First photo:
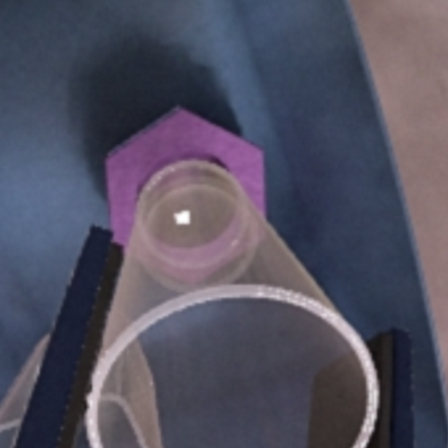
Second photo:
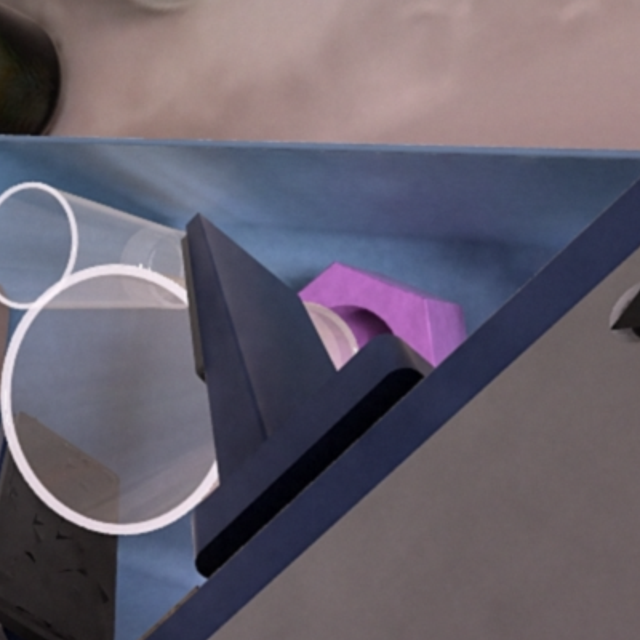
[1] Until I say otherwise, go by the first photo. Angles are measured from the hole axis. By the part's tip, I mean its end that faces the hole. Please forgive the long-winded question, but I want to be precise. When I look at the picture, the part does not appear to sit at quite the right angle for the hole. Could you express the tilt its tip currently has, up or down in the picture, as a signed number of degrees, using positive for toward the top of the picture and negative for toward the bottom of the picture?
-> +7°
